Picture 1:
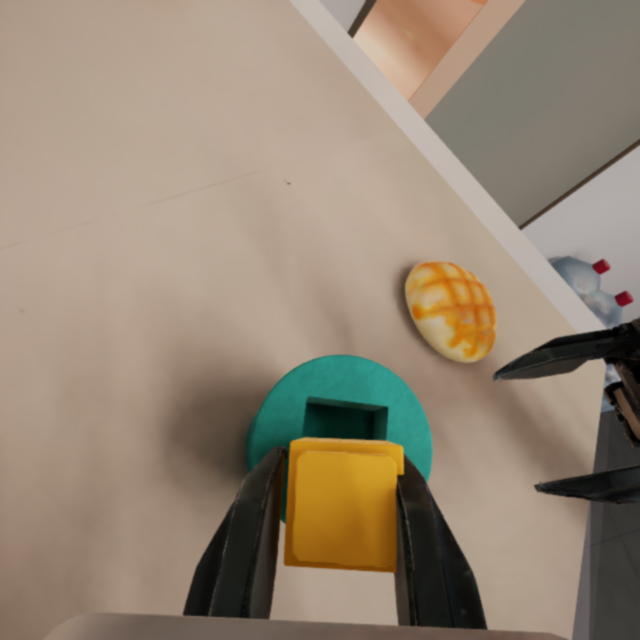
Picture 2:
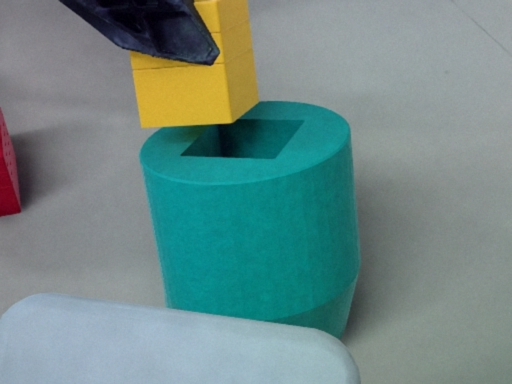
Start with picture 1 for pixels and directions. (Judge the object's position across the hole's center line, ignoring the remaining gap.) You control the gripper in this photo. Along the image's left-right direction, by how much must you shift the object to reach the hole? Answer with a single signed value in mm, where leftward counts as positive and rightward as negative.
-1.1 mm
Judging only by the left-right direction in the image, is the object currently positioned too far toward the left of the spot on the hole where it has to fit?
Yes
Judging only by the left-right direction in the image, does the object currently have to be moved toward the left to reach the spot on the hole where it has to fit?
No
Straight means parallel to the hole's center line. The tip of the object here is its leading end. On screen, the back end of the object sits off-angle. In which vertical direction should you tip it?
Up
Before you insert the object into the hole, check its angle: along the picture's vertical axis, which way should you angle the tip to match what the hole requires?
Down
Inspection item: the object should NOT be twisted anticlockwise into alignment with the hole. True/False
True
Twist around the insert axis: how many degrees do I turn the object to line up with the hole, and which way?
5°, clockwise
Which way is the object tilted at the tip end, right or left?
Right
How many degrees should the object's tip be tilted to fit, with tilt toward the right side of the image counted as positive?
-8°
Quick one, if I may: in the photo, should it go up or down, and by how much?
Up, 14.0 mm
